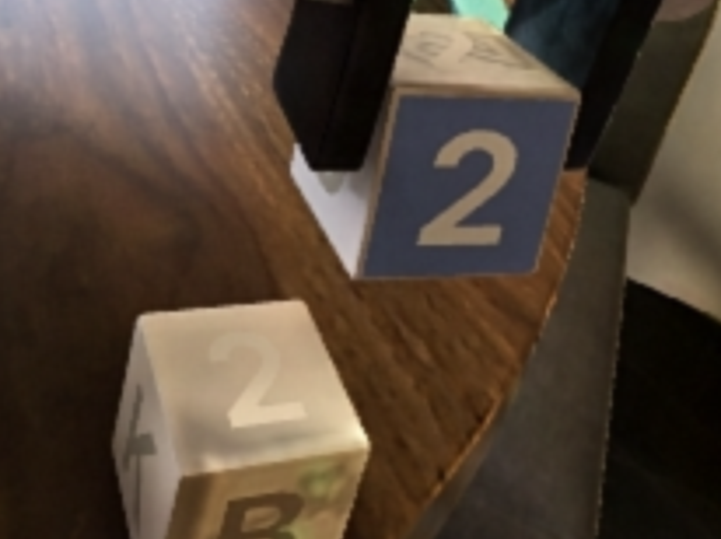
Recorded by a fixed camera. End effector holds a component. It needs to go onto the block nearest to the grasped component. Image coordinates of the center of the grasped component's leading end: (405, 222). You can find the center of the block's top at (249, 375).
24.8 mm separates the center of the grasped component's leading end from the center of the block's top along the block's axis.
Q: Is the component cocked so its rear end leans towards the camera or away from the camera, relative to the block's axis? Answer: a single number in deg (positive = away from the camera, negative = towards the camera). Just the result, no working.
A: 7
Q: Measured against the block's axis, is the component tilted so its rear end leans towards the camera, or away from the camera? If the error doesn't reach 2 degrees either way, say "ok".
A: Away
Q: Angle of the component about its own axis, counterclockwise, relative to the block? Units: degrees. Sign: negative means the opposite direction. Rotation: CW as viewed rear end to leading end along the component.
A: -4
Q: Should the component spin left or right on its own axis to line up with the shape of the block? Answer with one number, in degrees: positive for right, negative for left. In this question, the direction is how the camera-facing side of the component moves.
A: 4
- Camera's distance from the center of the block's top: 16.5 cm
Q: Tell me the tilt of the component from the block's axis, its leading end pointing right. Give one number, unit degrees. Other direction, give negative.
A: 4
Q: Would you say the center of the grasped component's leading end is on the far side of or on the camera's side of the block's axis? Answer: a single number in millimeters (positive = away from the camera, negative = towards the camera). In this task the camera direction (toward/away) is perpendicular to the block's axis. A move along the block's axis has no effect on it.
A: 15
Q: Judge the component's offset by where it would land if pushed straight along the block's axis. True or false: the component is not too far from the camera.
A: False
